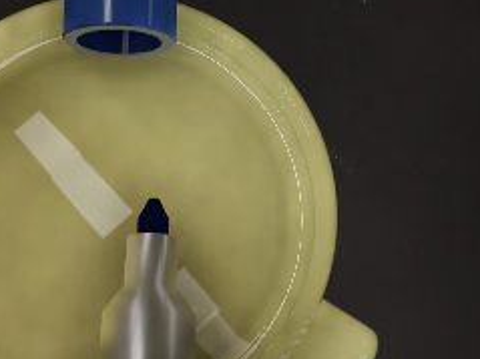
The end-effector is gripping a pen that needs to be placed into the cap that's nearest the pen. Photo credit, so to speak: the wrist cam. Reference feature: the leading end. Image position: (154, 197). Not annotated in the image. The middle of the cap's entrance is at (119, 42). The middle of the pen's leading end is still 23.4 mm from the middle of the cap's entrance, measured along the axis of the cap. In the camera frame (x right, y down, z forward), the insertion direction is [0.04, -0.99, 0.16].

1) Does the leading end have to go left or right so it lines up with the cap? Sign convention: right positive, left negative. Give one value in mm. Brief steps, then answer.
Leading end at (154, 197), cap at (119, 42)
Gap along the axis ≈ 23.4 mm
Pushed straight in, it lands at (158, 43)
Its miss has a component of 39.4 px right
Scale that way ≈ 6.51 px/mm
Offset = 39.4 / 6.51 = 6.1 mm
Answer: -6.1
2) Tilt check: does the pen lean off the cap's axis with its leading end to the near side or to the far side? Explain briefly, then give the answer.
If it were straight, the pen would be seen about 90° from end-on
It's seen about 72° from end-on
Its tail end leans 90 - 72 = 18° to the near side, so its leading end points to the far side
Answer: Far side
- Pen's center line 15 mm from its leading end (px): (149, 298)
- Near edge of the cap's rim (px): (117, 29)
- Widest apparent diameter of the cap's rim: 85 px
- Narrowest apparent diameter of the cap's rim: 24 px
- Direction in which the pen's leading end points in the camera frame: [0.06, -0.89, 0.45]
